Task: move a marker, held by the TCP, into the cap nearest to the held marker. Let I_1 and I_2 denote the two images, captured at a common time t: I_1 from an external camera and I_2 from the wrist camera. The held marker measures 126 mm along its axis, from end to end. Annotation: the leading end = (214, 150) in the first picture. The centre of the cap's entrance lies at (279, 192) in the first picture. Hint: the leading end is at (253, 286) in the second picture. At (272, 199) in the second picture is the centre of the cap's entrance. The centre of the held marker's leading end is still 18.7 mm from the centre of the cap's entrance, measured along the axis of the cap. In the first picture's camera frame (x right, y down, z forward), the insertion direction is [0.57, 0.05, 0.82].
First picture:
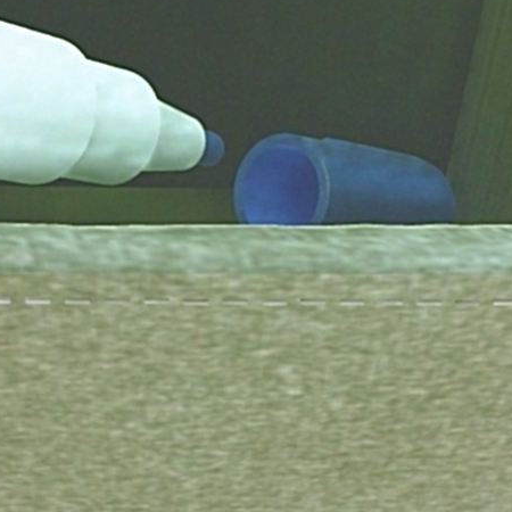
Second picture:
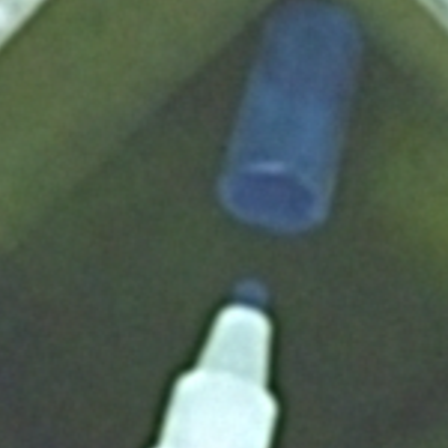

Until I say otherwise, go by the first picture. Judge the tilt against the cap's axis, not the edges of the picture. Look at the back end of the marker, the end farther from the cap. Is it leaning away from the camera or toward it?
Toward it
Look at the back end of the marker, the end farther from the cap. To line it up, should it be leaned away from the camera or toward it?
Away
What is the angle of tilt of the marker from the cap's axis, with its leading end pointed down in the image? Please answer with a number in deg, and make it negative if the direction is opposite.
2.4
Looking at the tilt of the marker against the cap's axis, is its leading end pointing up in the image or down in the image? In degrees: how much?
2.4° down
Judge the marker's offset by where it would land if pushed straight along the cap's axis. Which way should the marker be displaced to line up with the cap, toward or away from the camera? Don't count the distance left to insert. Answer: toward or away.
away
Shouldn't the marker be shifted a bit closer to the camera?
No
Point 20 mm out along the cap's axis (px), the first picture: (179, 180)
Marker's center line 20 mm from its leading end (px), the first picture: (101, 124)
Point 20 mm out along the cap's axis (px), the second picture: (242, 315)
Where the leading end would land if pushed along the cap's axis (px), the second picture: (281, 177)
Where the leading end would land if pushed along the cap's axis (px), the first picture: (306, 164)
